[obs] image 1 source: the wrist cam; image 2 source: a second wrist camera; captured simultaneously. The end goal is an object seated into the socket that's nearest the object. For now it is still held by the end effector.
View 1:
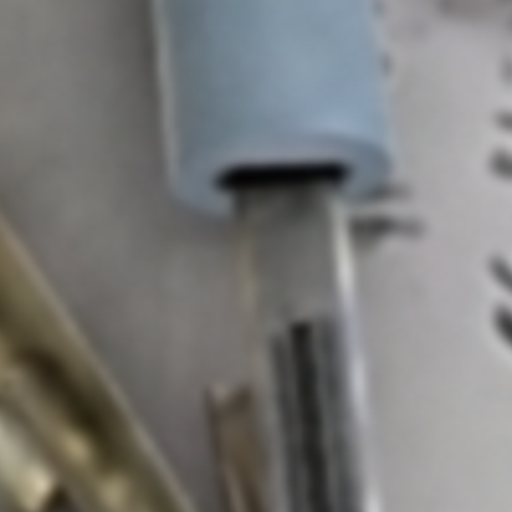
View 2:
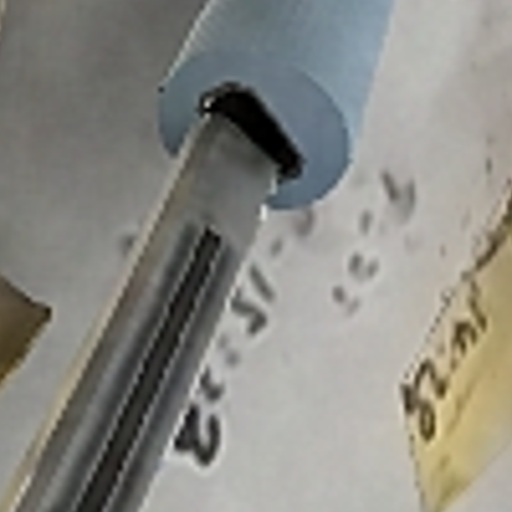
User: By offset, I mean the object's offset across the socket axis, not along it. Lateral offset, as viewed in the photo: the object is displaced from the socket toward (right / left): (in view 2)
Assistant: Left
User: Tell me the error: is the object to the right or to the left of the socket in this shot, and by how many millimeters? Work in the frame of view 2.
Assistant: To the left, 1 millimeter
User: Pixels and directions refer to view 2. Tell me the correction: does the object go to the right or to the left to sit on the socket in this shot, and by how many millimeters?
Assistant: To the right, 1 millimeter
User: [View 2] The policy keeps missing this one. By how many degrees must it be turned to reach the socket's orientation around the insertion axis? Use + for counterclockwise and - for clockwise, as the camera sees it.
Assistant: -11°
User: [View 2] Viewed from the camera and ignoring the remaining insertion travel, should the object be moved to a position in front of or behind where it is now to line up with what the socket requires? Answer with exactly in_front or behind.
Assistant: in_front
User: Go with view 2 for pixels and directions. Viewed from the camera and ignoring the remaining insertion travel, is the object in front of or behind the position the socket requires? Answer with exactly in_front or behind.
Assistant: behind
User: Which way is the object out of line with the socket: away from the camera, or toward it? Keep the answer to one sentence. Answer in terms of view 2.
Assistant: It is out of line away from the camera.
